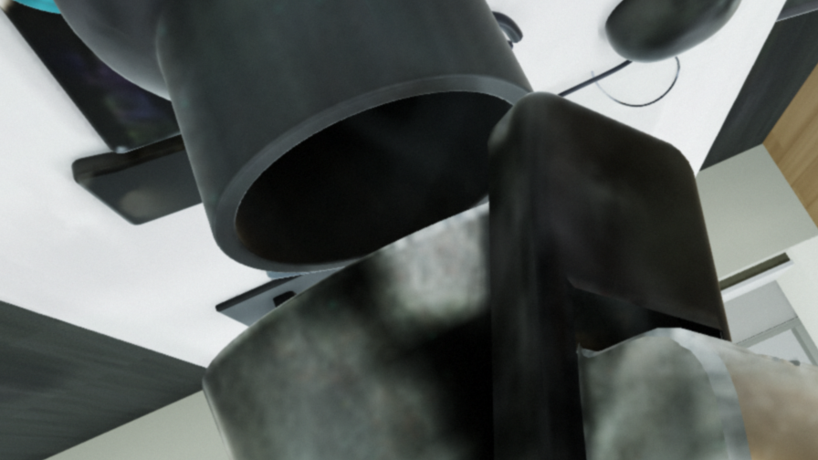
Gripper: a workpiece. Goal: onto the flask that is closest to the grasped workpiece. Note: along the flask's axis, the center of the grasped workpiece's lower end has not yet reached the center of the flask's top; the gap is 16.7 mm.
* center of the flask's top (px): [388, 190]
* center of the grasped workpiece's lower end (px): [421, 292]
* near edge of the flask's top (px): [351, 99]
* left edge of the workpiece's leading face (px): [216, 390]
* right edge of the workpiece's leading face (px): [616, 199]
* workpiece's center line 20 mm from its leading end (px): [491, 440]
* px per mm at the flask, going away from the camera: 3.1
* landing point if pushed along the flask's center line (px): [375, 183]
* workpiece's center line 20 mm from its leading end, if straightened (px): [483, 443]
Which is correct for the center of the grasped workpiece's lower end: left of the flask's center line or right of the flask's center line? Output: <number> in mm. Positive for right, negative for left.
-1.1
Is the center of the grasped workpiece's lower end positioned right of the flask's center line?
no
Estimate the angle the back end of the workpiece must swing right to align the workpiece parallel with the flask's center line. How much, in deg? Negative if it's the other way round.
-3
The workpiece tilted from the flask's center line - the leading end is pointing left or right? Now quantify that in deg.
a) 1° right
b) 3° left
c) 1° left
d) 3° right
b
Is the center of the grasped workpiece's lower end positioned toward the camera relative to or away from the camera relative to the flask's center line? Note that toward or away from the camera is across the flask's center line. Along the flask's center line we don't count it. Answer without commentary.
toward
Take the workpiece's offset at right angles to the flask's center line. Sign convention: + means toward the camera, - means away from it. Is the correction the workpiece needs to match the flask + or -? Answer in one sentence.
The correction is -.
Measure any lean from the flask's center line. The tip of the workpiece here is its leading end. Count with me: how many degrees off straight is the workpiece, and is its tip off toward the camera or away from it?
6 degrees, toward the camera.
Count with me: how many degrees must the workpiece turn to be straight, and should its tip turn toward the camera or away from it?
6 degrees, away from the camera.
